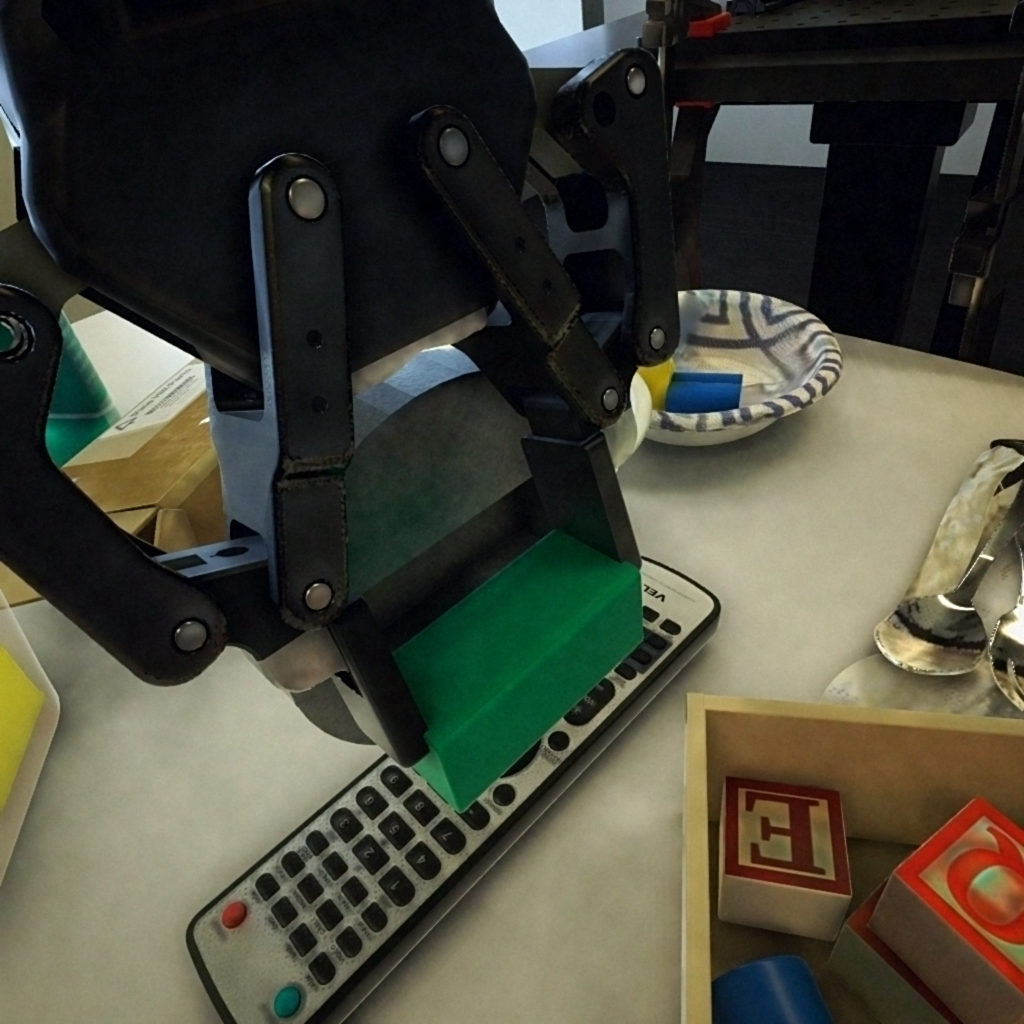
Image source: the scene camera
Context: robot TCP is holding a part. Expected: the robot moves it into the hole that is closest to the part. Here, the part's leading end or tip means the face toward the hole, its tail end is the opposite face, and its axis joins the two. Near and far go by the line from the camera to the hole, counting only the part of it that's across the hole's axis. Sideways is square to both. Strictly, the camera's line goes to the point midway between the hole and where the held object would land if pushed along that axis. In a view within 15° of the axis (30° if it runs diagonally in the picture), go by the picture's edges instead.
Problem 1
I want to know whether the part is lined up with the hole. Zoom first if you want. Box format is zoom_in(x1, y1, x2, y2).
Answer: zoom_in(120, 370, 680, 930)
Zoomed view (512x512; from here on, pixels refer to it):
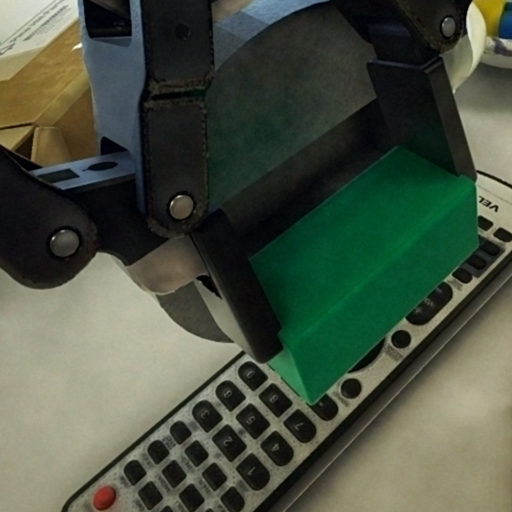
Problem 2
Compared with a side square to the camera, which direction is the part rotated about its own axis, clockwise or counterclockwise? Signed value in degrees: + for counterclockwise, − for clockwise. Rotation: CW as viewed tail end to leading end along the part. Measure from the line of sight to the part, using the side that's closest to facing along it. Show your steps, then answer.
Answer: Across its leading end, its midline runs from (231, 311) to (403, 173)
Square to the camera, that would run from (254, 333) to (391, 145)
So it's rolled about 25° clockwise
=> -25
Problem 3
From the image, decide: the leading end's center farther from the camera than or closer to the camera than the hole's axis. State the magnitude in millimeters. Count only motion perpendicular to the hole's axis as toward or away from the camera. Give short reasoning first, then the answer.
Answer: Leading end at (324, 236), hole at (319, 182)
Gap along the axis ≈ 16.8 mm
Pushed straight in, it lands at (285, 206)
Its miss has a component of 13.5 px closer to the camera
Scale that way ≈ 2.22 px/mm
Offset = 13.5 / 2.22 = 6.1 mm
=> closer, 6.1 mm
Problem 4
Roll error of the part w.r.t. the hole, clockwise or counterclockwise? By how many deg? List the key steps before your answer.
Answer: Across its leading end, its midline runs from (231, 311) to (403, 173)
Matched to the hole, that would run from (231, 310) to (403, 174)
So it's rolled about 1° counterclockwise
=> counterclockwise, 1°
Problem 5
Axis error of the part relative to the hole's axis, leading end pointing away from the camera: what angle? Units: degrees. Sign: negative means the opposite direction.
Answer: +1
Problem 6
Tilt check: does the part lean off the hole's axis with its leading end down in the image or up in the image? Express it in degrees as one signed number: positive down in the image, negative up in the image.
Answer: 0
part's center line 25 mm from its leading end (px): (393, 287)
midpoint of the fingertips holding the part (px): (363, 265)
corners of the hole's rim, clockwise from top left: (214, 209), (391, 87), (400, 161), (242, 283)
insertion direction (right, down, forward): [-0.69, -0.39, 0.61]
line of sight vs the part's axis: 54°
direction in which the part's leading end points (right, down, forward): [-0.69, -0.38, 0.62]
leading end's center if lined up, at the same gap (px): (359, 209)
